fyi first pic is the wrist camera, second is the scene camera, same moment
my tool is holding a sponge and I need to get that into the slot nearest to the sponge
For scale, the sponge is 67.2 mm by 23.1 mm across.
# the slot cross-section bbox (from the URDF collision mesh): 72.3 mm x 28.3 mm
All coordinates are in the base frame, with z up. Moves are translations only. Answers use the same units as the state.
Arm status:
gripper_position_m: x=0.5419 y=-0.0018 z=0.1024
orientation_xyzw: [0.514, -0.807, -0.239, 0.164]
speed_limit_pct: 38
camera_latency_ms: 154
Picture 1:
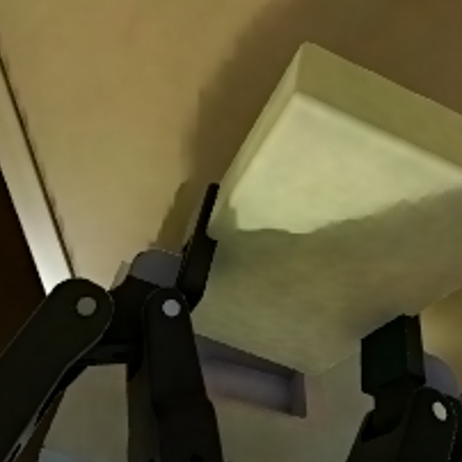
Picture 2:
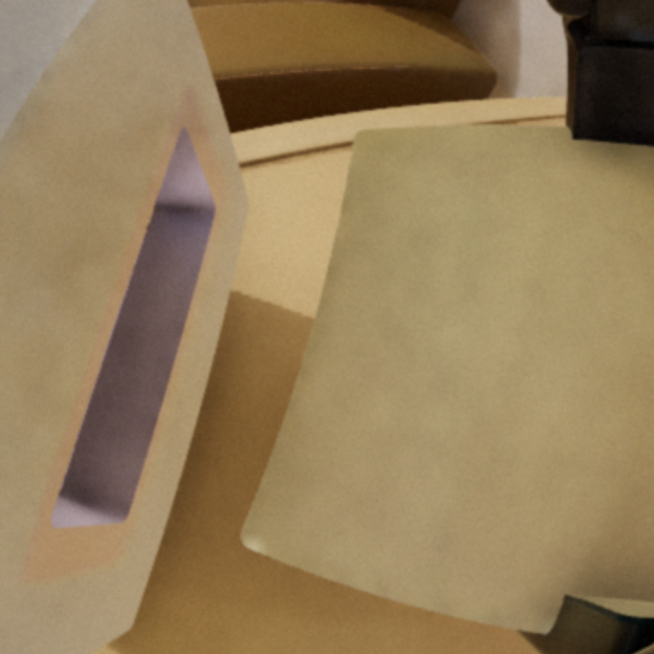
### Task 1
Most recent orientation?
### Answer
[0.514, -0.807, -0.239, 0.164]
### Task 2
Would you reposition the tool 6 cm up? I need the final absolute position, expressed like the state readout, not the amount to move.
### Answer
x=0.5419 y=-0.0018 z=0.1624
